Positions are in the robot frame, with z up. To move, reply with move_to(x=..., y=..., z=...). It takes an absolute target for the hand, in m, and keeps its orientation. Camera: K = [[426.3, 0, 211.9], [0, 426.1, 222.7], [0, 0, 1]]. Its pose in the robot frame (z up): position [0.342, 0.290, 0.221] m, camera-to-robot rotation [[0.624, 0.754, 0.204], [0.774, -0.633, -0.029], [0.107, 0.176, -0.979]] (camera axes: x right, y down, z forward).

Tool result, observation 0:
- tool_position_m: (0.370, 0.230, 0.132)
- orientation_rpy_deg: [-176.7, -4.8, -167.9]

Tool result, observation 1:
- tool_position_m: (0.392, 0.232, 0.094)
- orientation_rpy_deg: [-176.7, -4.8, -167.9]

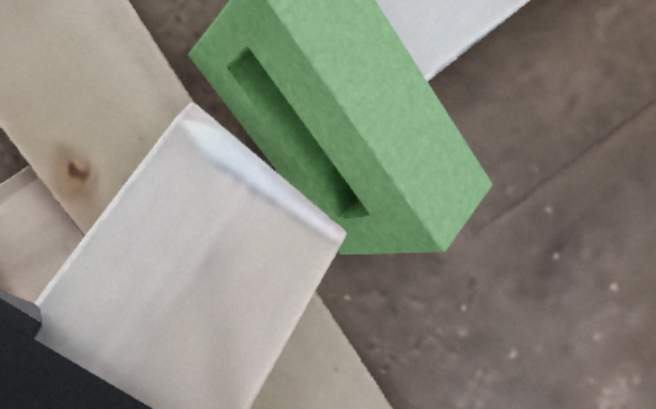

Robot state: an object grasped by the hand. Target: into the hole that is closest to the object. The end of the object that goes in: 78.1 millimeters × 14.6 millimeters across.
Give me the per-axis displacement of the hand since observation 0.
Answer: (0.022, 0.002, -0.038)
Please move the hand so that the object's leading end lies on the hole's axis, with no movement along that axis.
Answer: move_to(x=0.392, y=0.231, z=0.092)
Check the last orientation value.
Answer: [-176.7, -4.8, -167.9]
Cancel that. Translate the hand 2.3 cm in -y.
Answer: move_to(x=0.392, y=0.209, z=0.094)
